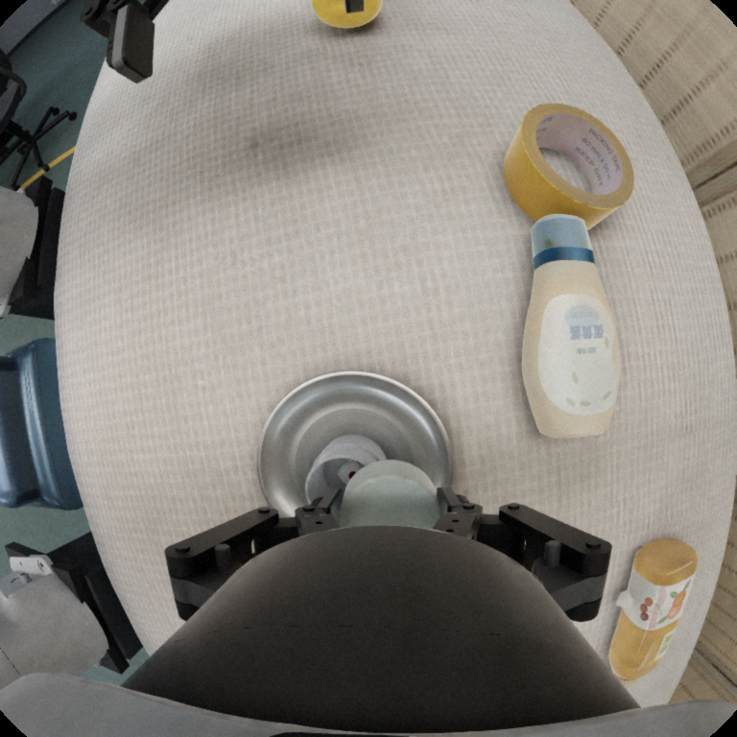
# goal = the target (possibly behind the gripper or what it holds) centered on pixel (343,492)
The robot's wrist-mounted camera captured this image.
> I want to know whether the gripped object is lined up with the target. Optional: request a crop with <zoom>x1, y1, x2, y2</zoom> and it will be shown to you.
<zoom>260, 370, 560, 670</zoom>
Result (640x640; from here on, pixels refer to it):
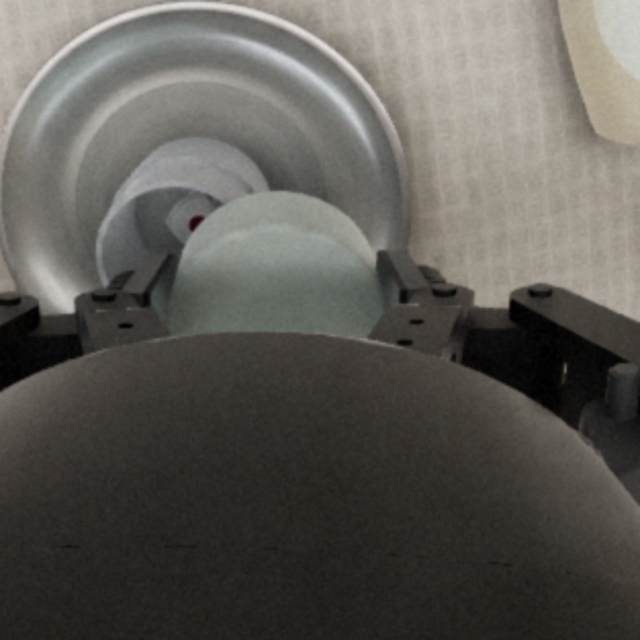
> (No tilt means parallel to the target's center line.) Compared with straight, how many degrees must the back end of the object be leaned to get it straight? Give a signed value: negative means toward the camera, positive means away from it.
-6°
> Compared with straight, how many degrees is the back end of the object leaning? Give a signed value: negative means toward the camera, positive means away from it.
+6°
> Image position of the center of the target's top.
(177, 260)
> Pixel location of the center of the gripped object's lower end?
(277, 281)
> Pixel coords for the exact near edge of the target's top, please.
(193, 181)
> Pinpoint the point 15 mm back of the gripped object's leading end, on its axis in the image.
(276, 309)
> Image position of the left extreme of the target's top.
(95, 240)
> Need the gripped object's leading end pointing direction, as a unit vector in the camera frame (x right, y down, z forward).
[0.06, -0.10, 0.99]
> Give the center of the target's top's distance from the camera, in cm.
20.1 cm
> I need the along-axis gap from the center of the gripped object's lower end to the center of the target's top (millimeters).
4.0
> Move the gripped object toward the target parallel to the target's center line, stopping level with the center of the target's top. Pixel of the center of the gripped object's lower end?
(277, 275)
